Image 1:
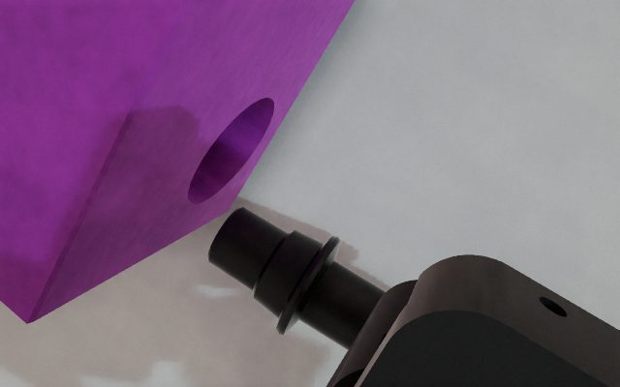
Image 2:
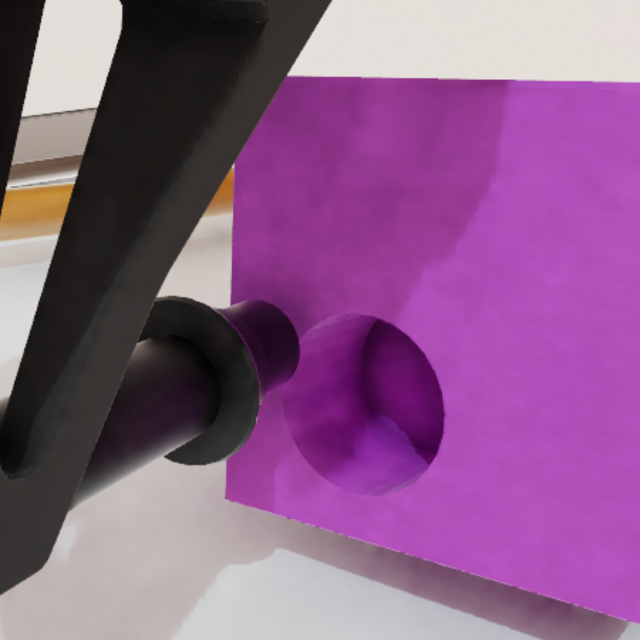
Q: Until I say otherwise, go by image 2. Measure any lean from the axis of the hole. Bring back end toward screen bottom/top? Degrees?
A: Toward screen top, 6.0°
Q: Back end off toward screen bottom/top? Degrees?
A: Toward screen bottom, 6.0°
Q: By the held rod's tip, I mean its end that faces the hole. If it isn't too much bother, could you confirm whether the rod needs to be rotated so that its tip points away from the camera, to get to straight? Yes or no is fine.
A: No
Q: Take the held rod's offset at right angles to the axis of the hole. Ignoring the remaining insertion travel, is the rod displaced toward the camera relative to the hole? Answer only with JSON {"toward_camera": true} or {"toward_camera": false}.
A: {"toward_camera": false}
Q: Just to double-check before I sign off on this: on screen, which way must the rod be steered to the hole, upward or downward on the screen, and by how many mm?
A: Downward, 15.1 mm
